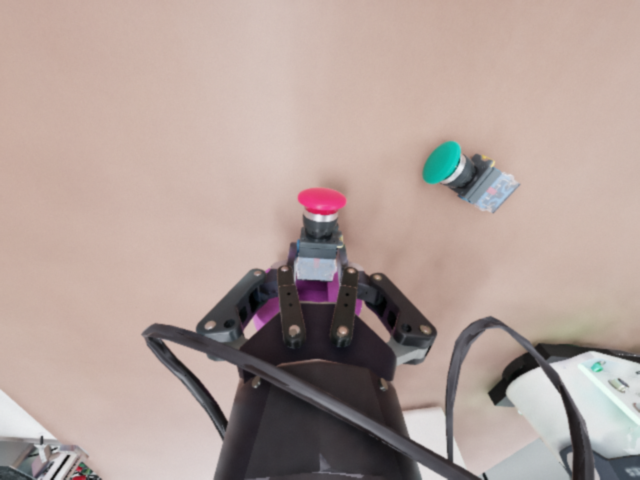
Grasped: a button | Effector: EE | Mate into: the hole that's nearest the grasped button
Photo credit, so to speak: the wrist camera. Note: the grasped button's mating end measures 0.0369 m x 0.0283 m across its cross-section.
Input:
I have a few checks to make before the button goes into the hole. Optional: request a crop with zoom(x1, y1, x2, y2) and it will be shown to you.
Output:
zoom(210, 180, 390, 360)
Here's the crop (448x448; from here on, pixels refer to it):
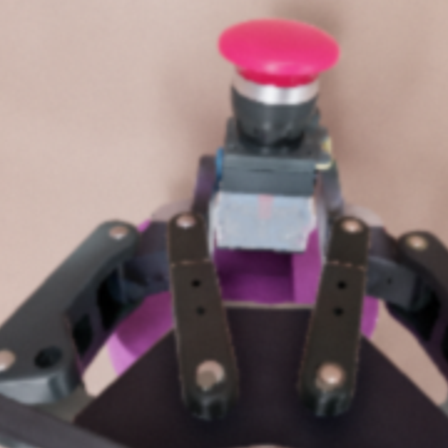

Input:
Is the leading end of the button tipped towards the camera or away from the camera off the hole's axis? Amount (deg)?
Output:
0 degrees

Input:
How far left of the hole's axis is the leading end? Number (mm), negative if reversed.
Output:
-4.5

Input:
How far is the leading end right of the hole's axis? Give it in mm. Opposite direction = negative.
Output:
4.5

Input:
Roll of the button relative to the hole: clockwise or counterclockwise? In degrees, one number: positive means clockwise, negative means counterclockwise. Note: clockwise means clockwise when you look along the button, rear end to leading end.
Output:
-1

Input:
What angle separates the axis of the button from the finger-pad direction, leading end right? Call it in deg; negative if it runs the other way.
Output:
-3

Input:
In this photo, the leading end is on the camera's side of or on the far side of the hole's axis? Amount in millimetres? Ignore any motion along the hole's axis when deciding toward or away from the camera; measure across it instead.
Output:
9.5 mm to the far side

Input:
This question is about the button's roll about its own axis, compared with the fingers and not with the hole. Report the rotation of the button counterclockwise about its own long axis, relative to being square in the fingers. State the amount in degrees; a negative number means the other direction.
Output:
1

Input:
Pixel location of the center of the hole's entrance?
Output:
(243, 275)

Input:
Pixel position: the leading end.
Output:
(260, 229)

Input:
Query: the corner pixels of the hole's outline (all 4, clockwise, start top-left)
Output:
(197, 245), (292, 252), (295, 309), (188, 301)

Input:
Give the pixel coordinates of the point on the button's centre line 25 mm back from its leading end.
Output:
(265, 176)

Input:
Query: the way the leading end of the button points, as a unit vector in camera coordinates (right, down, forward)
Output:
[-0.09, 0.86, 0.51]

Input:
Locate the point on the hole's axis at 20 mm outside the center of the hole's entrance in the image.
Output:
(247, 235)

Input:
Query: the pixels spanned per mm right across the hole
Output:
2.6

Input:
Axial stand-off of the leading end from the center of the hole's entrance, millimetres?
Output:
15.7 mm

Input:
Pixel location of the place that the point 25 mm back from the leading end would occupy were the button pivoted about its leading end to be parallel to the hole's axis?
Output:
(266, 176)

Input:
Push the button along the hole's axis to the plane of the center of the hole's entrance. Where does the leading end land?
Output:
(256, 260)
